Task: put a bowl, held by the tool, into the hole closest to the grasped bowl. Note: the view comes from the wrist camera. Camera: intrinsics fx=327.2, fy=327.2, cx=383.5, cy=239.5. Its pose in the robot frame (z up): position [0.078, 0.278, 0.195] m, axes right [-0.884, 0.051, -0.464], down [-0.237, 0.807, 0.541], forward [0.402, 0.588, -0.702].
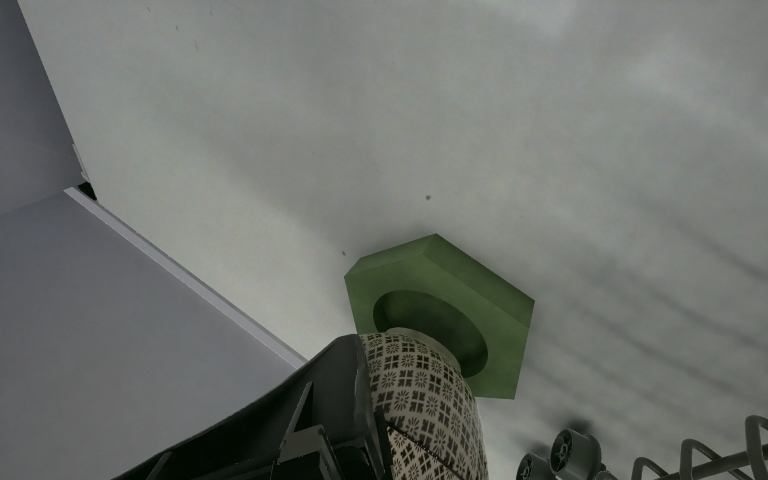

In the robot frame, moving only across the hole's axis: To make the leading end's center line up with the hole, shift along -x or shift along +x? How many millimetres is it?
0.7 mm -x
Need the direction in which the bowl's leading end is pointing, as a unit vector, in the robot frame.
[-0.01, -0.11, -0.99]
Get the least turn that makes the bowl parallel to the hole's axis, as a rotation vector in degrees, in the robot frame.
[6, -1, 0]
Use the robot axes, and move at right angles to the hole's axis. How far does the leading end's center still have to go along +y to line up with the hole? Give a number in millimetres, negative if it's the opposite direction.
-10.5
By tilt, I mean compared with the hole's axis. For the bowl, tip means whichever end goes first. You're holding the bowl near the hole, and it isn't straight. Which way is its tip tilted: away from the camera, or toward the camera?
toward
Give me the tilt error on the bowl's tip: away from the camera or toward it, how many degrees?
Toward the camera, 6.4°
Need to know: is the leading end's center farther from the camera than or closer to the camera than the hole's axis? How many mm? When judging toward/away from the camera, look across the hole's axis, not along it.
10.4 mm farther
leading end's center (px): (420, 353)
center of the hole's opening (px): (425, 336)
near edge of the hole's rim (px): (443, 300)
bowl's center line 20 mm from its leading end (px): (407, 381)
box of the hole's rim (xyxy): [373, 289, 487, 378]
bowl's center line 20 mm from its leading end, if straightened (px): (408, 380)
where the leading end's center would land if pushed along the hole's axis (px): (424, 346)
